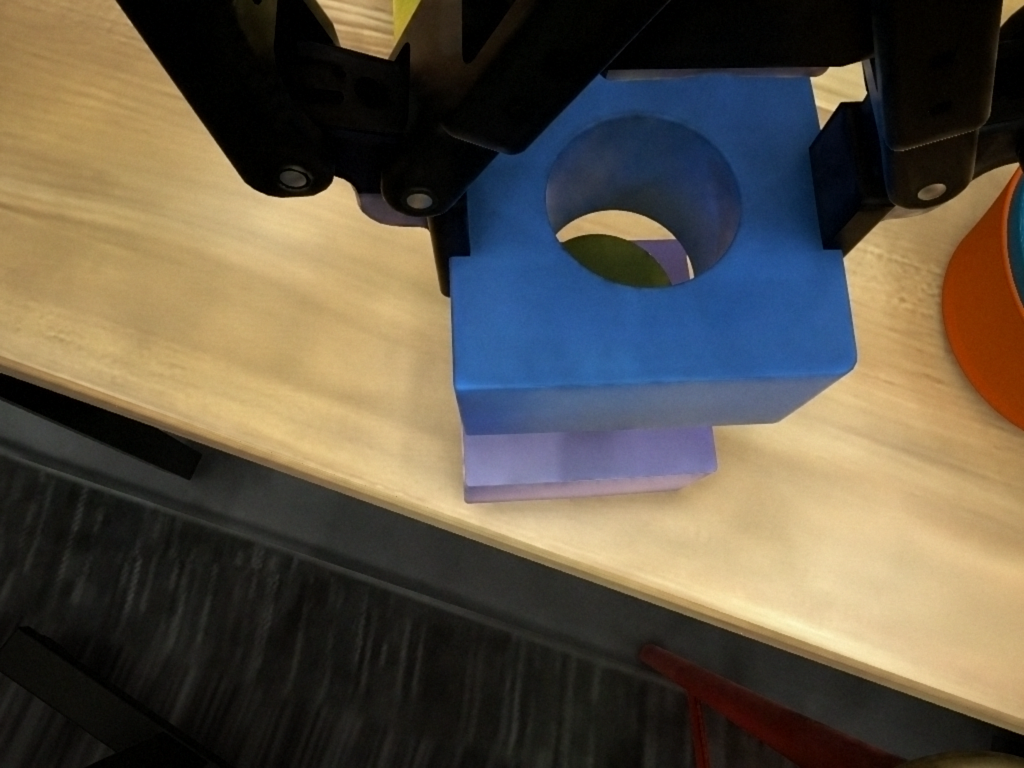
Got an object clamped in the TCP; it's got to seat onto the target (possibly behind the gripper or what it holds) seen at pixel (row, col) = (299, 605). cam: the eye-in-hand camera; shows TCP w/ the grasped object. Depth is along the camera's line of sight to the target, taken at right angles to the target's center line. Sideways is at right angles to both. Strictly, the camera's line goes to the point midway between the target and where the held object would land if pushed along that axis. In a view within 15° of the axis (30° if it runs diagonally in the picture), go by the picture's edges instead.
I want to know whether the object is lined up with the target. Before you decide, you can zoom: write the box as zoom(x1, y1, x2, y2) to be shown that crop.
zoom(510, 80, 940, 510)
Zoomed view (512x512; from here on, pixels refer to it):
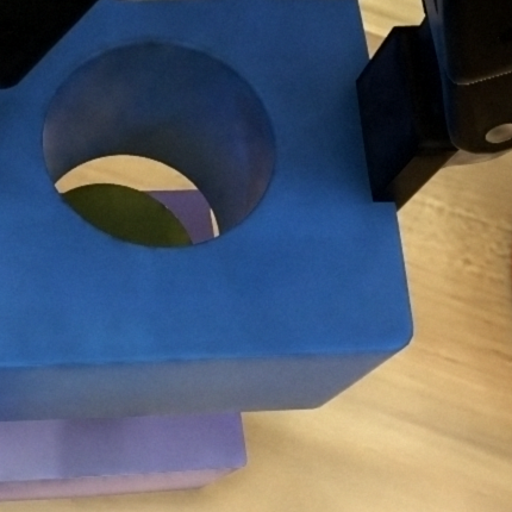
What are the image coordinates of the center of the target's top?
(113, 261)
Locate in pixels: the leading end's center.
(124, 237)
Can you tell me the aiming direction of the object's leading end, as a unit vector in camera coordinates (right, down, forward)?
[-0.01, 0.28, 0.96]
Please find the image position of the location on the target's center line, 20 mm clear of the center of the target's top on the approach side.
(133, 220)
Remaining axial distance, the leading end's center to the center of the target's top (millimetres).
8.8 mm
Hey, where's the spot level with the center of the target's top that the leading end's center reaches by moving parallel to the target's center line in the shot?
(115, 254)
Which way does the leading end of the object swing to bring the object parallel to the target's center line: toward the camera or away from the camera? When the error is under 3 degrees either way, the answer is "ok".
ok
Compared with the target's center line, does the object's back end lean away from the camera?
no
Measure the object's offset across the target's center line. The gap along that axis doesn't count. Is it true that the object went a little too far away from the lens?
Yes
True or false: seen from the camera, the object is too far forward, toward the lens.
False
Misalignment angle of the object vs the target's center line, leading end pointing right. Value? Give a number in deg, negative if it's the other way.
3.5
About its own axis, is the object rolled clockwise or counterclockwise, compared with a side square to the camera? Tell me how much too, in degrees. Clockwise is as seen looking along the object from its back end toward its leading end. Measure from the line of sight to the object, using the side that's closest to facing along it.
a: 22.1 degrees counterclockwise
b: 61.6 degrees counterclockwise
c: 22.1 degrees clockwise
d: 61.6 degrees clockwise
a
